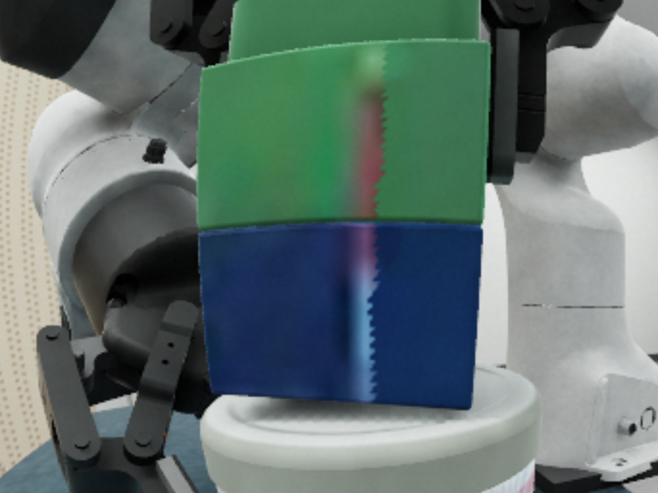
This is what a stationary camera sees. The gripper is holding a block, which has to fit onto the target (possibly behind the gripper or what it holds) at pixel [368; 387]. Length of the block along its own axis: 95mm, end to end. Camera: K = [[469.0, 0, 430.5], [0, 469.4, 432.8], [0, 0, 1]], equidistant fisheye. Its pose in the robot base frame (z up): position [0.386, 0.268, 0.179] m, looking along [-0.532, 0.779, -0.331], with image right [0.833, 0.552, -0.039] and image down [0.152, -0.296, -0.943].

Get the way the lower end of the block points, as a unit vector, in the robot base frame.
[-0.12, 0.04, -0.99]
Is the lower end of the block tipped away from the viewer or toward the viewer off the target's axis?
away
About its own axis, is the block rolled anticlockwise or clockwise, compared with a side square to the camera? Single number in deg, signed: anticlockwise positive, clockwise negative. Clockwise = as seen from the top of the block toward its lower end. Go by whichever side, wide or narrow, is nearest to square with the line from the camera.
-14
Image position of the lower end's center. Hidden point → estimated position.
x=362, y=363
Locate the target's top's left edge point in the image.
x=206, y=403
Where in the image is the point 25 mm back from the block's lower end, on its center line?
x=362, y=273
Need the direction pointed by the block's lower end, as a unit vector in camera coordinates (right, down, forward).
[-0.04, 0.91, 0.42]
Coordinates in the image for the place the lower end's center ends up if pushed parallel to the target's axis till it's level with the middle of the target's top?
x=364, y=387
